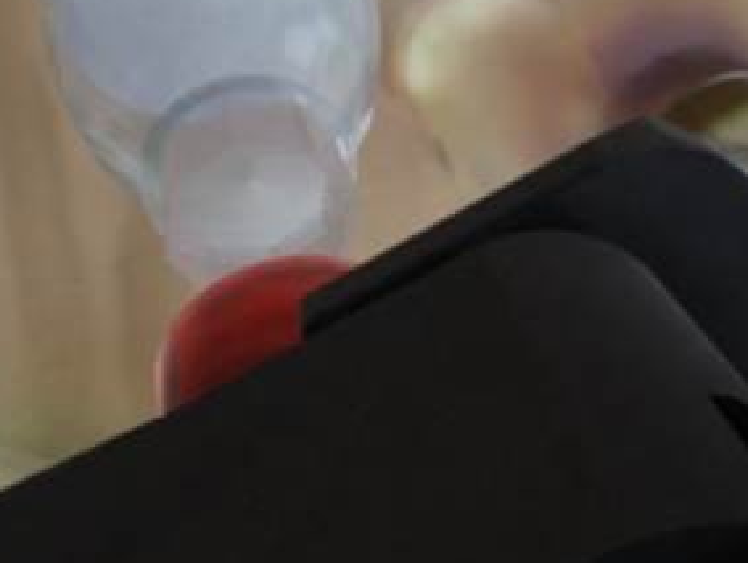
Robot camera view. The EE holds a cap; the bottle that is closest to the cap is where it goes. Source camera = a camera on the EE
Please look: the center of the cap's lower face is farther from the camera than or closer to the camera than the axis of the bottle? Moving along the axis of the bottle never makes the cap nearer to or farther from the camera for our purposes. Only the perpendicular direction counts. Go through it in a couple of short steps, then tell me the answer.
Leading end at (297, 370), bottle at (262, 229)
Gap along the axis ≈ 27.3 mm
Pushed straight on, it lands at (264, 242)
Its miss has a component of 12.9 px farther from the camera
Scale that way ≈ 6.13 px/mm
Offset = 12.9 / 6.13 = 2.1 mm
Answer: Farther
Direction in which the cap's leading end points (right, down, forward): [-0.16, -0.53, 0.84]
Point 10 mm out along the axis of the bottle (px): (273, 271)
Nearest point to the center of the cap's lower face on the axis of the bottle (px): (295, 356)
